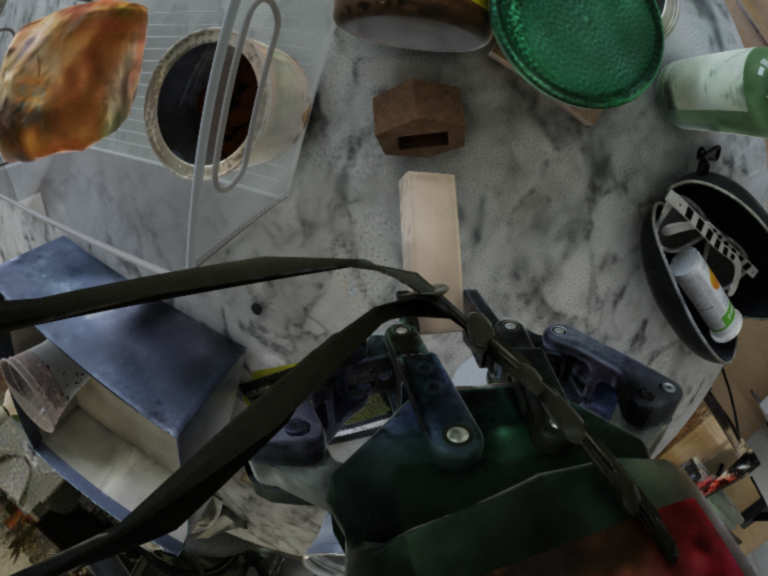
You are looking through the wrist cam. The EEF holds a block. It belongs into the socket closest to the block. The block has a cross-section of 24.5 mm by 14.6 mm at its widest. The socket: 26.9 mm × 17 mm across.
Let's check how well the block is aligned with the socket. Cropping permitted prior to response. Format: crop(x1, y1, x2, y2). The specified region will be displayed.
crop(310, 70, 640, 400)
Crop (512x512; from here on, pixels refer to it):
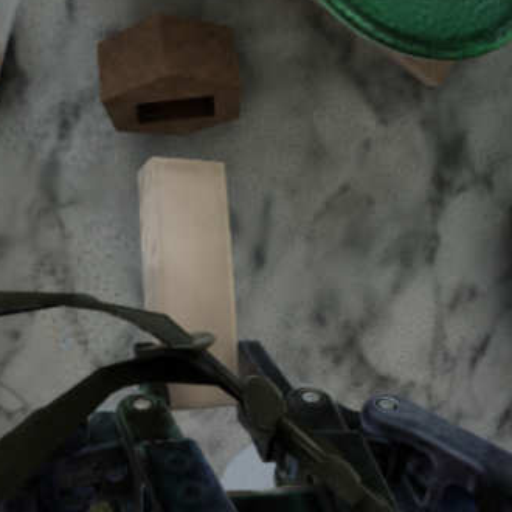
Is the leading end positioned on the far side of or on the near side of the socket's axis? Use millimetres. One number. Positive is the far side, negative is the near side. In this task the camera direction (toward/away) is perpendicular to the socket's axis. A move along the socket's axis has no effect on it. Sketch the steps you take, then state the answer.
Leading end at [180, 166], socket at [174, 110]
Gap along the axis ≈ 21.3 mm
Pushed straight in, it lands at [174, 106]
Its miss has a component of 3.7 px to the near side
Scale that way ≈ 1.21 px/mm
Offset = 3.7 / 1.21 = 3.1 mm
So: -3.1
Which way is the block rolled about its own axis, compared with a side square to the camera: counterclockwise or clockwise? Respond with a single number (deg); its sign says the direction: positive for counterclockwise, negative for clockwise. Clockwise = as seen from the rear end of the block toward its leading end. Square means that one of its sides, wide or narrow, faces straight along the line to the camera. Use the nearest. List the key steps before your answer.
Across its leading end, its midline runs from [143, 164] to [215, 169]
Square to the camera, that would run from [142, 169] to [218, 164]
So it's rolled about 23° clockwise
So: -23
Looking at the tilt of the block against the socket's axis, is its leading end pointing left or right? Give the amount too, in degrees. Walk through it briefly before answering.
Leading end at [180, 166]
50 mm back along its center line: [190, 323]
If it were straight, that would be at [193, 323]
The difference has a component of 3.4 px left
At about 3.26 px/mm, that's 3.4 / 3.26 = 1.0 mm
Its rear end leans asin(1.0 / 50) = 1° that way, so its leading end points right
So: 1° right
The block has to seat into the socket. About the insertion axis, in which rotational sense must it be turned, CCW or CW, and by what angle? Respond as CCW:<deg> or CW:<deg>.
CCW:26
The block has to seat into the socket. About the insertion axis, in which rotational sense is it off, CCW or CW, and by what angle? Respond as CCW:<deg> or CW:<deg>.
CW:26
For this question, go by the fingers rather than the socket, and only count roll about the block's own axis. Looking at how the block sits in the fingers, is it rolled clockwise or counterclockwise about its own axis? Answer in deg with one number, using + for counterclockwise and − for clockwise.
-13
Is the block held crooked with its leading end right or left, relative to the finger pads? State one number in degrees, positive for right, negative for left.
-1
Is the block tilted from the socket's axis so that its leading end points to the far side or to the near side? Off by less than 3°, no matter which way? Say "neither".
neither
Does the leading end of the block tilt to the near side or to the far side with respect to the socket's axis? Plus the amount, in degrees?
1° to the far side
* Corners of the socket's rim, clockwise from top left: [130, 105], [214, 95], [215, 116], [138, 124]
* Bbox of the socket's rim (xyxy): [130, 95, 215, 124]
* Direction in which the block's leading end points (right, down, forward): [-0.04, -1.00, 0.04]
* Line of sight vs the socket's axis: 66°
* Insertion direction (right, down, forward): [-0.07, -1.00, 0.02]
